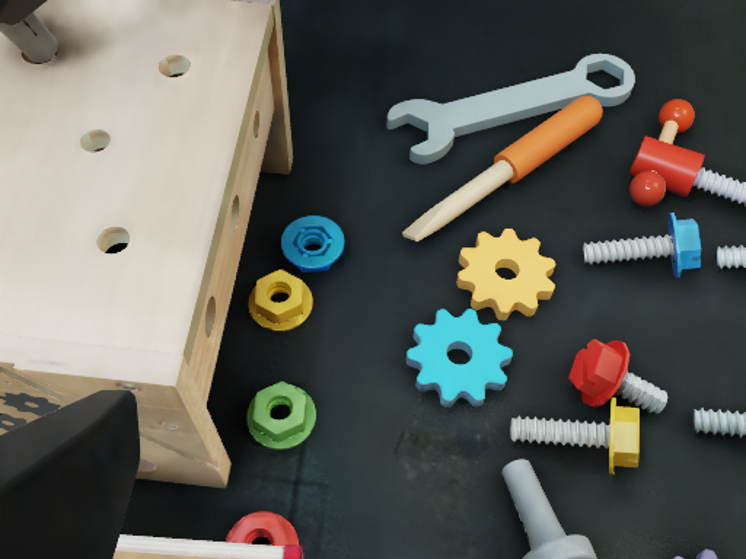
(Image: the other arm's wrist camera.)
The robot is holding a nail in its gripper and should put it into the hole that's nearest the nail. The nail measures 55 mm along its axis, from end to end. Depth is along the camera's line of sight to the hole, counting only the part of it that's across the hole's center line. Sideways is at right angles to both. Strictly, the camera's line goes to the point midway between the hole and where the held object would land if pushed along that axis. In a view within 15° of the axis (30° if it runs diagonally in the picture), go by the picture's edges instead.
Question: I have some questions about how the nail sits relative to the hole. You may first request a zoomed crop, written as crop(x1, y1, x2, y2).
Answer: crop(0, 0, 150, 150)
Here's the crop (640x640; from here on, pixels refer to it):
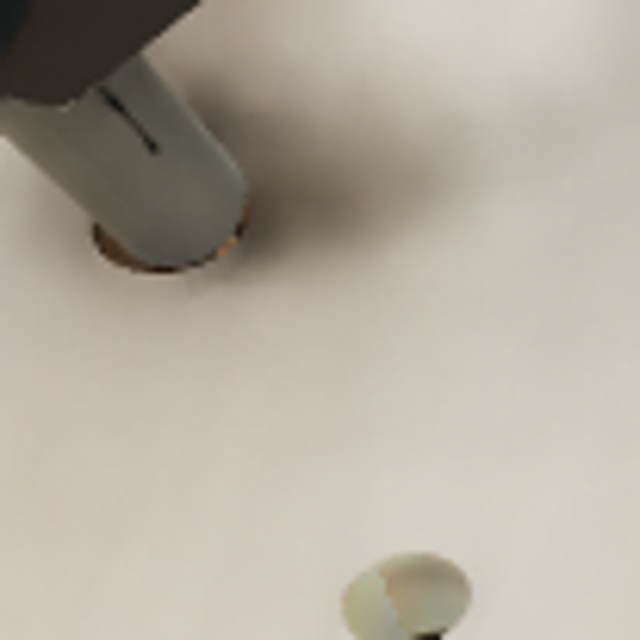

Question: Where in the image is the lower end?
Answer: (180, 205)

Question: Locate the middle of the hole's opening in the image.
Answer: (170, 218)

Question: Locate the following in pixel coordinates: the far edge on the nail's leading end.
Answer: (153, 152)

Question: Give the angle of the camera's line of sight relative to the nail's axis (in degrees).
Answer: 38

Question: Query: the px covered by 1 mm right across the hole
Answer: 10.0

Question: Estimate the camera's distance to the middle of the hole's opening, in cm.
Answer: 40.8 cm

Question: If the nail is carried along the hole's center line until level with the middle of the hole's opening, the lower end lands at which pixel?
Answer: (194, 239)

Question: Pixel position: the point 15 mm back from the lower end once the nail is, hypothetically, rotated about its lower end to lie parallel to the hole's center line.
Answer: (132, 90)

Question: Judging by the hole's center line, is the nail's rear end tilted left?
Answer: Yes

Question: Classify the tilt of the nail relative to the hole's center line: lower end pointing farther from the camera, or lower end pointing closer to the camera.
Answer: Farther

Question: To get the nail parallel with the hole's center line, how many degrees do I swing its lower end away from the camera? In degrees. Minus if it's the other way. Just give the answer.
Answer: -14

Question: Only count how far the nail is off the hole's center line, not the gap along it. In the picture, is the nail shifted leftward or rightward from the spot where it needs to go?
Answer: It's shifted rightward.

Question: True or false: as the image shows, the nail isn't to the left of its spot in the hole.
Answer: True

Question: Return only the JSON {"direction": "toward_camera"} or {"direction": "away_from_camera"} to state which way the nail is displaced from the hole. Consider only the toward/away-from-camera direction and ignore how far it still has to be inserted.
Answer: {"direction": "toward_camera"}

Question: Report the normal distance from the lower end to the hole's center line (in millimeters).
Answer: 4
